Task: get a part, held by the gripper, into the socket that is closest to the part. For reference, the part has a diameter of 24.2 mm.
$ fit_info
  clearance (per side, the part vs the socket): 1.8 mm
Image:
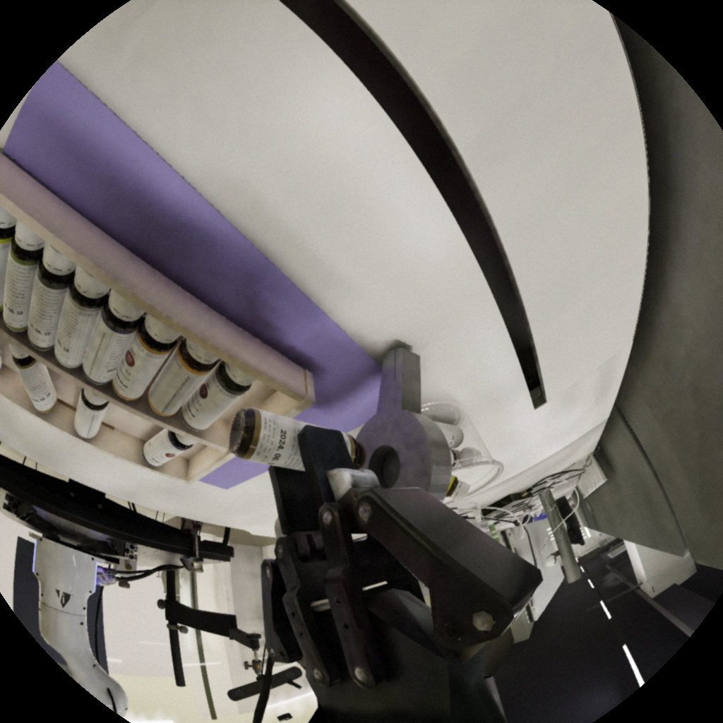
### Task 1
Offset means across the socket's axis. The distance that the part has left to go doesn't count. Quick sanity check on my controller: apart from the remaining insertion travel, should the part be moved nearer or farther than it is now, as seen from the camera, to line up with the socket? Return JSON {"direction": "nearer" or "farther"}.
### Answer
{"direction": "nearer"}
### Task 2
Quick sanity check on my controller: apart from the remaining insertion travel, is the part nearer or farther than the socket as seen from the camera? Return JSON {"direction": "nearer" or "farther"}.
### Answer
{"direction": "farther"}
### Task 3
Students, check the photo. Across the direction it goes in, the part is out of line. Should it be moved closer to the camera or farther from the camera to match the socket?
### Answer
Closer
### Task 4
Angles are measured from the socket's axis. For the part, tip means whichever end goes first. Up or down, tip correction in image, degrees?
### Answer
Up 2°
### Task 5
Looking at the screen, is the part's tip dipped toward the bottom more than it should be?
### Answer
Yes
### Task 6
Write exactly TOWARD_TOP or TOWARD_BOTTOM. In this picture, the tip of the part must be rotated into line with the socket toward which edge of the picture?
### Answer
TOWARD_TOP
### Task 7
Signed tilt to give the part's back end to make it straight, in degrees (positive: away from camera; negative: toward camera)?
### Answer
+4°
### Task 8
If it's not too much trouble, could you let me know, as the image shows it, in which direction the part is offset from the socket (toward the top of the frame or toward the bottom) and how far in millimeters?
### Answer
Toward the top of the frame, 4.6 mm
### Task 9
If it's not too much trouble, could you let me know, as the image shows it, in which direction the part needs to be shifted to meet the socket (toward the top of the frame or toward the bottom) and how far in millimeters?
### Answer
Toward the bottom of the frame, 4.6 mm
